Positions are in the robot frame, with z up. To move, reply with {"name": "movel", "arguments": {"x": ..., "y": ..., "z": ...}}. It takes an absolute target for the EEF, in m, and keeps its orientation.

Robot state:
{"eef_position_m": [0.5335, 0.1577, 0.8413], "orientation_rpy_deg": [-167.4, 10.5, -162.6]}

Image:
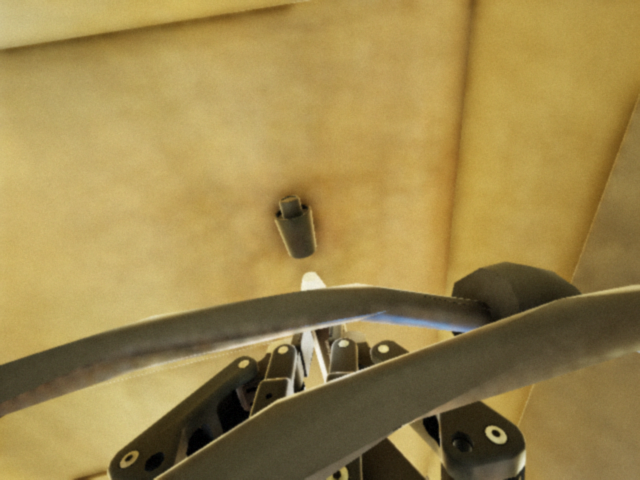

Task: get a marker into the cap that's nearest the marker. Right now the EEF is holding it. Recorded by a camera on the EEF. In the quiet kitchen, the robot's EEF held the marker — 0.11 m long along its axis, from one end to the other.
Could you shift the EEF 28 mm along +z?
{"name": "movel", "arguments": {"x": 0.5335, "y": 0.1577, "z": 0.8693}}
